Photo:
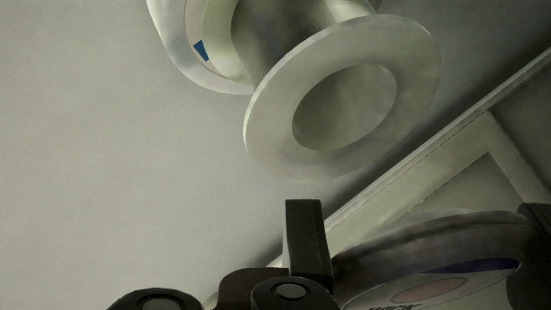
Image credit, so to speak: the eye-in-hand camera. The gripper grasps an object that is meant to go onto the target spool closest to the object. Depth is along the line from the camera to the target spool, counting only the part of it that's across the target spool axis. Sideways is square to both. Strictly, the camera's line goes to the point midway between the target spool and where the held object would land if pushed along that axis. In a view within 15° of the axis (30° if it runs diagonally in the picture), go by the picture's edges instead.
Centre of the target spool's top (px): [345, 110]
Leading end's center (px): [410, 236]
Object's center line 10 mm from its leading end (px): [426, 284]
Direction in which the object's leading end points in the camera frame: [-0.21, -0.91, 0.37]
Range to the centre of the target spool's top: 16.4 cm
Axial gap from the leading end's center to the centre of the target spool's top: 24 mm
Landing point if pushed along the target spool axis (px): [361, 149]
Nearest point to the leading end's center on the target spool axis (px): [397, 200]
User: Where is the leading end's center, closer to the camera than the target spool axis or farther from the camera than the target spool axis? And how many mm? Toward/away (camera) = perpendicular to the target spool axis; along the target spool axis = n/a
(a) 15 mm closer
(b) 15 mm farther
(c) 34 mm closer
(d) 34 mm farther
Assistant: b
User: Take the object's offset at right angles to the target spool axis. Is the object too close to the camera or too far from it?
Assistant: Too far
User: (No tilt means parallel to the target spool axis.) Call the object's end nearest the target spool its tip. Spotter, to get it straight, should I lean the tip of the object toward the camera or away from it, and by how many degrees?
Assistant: Away from the camera, 11°
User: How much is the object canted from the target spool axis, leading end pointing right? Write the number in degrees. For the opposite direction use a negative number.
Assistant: 11
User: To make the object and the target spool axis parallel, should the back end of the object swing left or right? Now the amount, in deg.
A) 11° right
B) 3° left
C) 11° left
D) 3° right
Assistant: A
